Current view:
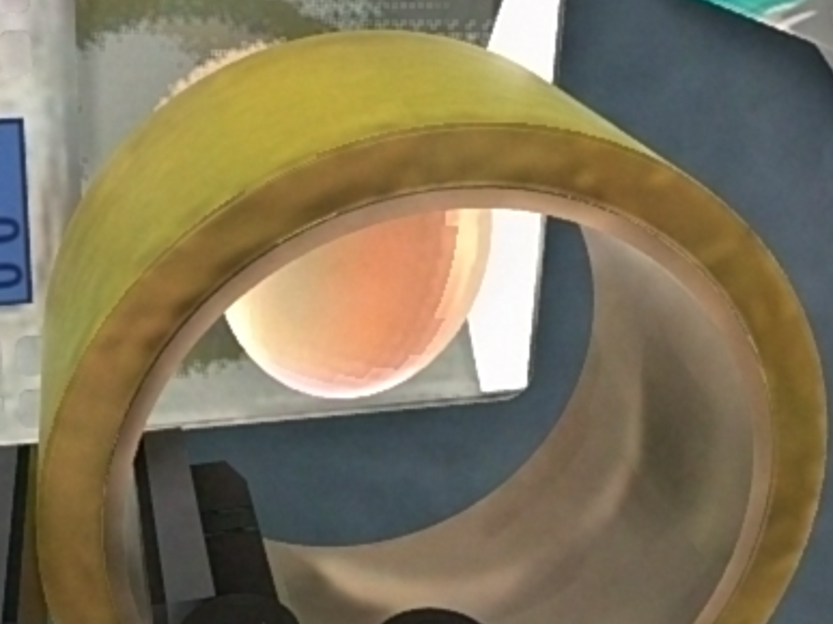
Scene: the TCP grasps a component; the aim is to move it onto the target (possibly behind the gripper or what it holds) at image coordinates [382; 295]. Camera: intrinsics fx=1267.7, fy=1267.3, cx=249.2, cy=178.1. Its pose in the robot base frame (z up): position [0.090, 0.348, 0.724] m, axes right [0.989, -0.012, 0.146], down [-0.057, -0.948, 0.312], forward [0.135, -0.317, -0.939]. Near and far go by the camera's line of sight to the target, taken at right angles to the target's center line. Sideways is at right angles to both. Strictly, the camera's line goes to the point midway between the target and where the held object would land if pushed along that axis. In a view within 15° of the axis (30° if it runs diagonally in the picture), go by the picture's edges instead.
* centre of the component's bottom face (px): (357, 334)
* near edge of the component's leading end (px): (206, 73)
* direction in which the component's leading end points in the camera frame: [-0.14, -0.31, 0.94]
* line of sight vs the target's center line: 28 deg
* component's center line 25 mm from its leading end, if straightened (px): (396, 407)
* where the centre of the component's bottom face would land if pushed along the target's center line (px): (352, 325)

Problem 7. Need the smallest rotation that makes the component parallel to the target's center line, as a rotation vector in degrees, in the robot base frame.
[0, 0, 0]

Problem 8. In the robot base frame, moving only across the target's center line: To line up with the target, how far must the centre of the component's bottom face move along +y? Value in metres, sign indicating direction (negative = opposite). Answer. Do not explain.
+0.0049

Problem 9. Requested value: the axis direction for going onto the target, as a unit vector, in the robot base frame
[0.00, 0.00, -1.00]

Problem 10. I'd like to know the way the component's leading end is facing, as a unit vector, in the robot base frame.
[0.01, 0.00, -1.00]

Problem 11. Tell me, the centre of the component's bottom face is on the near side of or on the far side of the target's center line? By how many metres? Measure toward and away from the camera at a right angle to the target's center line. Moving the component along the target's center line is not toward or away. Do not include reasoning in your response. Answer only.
0.0020 m to the far side
